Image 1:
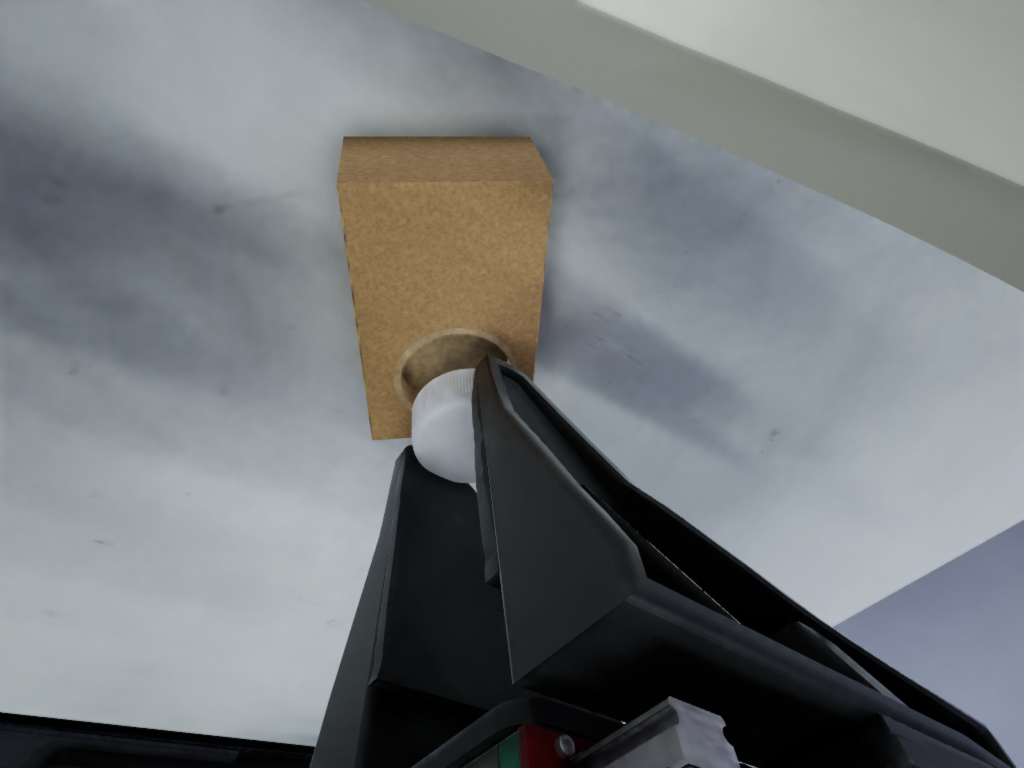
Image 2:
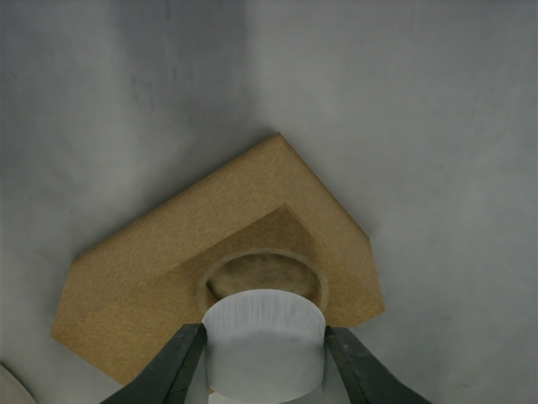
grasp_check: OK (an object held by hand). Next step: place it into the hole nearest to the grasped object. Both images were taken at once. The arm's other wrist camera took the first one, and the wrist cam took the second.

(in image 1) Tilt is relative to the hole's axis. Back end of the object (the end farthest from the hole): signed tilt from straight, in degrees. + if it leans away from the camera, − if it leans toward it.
-2°
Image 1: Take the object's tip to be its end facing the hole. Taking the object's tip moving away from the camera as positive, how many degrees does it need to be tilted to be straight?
-2°
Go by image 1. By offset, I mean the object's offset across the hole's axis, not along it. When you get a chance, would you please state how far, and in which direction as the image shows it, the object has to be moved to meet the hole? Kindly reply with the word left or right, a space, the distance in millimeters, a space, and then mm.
left 1.9 mm
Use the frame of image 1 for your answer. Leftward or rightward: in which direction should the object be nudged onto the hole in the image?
Leftward
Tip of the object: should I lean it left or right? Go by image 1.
Left.
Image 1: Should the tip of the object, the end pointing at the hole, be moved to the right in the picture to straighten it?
No
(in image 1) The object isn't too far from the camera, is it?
Yes, it is.
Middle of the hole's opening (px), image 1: (456, 378)
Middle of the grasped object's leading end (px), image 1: (469, 413)
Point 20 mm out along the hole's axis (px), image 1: (464, 432)
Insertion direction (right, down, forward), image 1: [-0.16, -0.64, 0.75]
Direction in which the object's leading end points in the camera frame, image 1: [-0.10, -0.62, 0.78]
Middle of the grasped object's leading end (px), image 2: (263, 328)
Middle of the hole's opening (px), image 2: (263, 296)
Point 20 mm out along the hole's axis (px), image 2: (265, 364)
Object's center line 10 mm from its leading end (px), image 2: (264, 366)
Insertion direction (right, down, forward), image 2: [-0.03, -0.63, 0.78]
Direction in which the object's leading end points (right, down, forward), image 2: [-0.03, -0.68, 0.74]
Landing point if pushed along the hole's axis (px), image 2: (262, 289)
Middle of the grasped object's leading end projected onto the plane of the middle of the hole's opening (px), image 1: (464, 382)
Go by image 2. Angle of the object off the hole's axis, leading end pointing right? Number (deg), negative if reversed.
0
